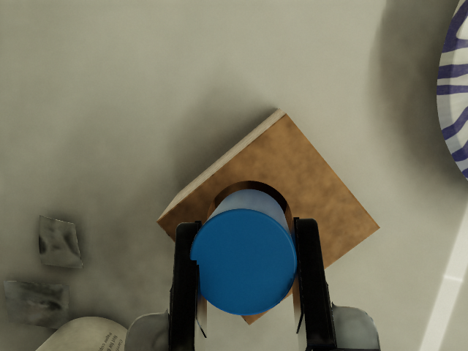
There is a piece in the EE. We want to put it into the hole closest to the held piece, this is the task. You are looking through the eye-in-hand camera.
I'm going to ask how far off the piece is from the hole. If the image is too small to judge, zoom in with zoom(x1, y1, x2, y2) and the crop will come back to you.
zoom(140, 91, 400, 351)
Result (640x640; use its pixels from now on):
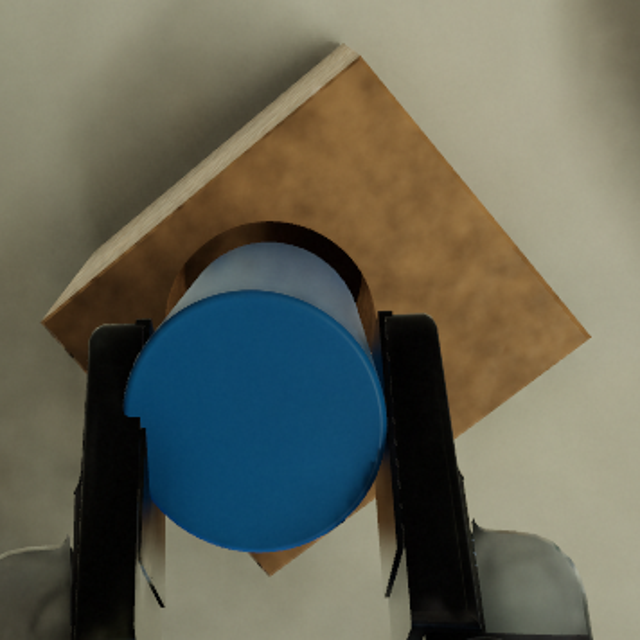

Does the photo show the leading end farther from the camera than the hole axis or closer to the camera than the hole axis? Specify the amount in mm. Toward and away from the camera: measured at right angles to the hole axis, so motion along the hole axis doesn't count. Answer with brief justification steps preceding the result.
Leading end at (270, 331), hole at (270, 324)
Gap along the axis ≈ 4.9 mm
Pushed straight in, it lands at (271, 322)
Its miss has a component of 1.9 px closer to the camera
Scale that way ≈ 5.49 px/mm
Offset = 1.9 / 5.49 = 0.3 mm
Answer: 0.3 mm closer

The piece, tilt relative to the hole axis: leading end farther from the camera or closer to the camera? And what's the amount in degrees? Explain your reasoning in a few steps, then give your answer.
If it were straight, the piece would be seen about 18° from end-on
It's seen about 9° from end-on
Its rear end leans 18 - 9 = 9° closer to the camera, so its leading end points farther from the camera
Answer: 9° farther
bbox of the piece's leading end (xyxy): [181, 241, 360, 419]
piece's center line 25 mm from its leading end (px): (267, 358)
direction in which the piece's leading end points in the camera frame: [0.05, -0.05, 1.00]
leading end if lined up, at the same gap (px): (269, 332)
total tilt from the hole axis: 8°
